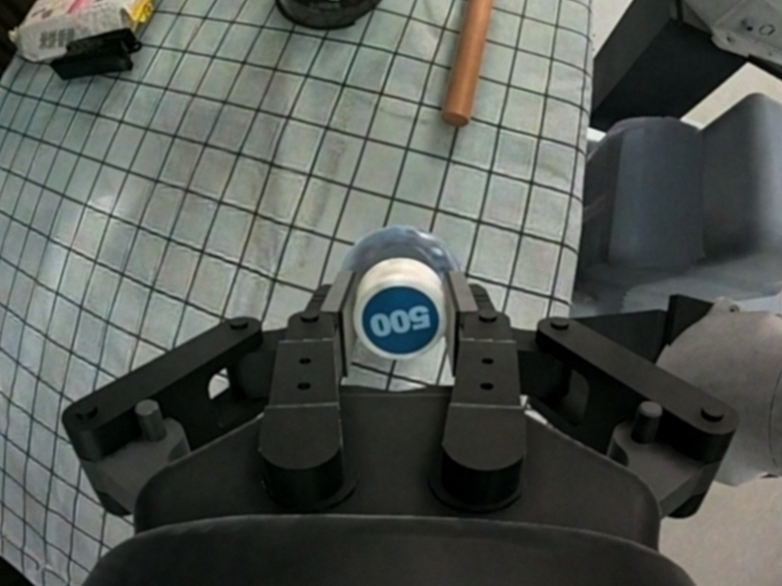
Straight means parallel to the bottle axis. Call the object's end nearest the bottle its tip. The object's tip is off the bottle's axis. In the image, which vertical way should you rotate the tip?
Down
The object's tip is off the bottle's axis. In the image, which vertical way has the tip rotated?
Up
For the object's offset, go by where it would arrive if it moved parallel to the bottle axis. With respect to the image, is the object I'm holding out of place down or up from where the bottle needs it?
down
